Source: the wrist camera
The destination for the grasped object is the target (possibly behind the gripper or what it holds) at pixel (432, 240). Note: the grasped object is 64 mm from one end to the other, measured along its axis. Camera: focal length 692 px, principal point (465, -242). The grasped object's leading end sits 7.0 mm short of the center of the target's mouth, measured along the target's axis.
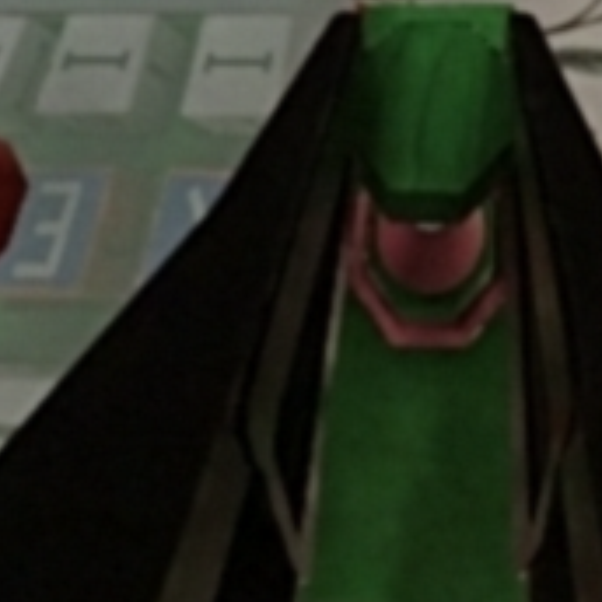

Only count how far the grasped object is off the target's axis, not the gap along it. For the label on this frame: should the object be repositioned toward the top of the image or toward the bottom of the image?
Top
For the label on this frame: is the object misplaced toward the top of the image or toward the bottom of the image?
Bottom
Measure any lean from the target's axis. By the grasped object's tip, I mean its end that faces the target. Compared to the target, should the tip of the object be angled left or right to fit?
Right.
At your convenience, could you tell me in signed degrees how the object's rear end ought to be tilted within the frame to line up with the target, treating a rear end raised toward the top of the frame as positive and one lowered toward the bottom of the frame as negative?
-11°
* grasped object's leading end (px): (430, 249)
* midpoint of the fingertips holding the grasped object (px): (434, 49)
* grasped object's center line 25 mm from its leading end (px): (430, 202)
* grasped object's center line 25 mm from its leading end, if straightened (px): (415, 239)
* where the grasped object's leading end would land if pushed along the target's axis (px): (434, 251)
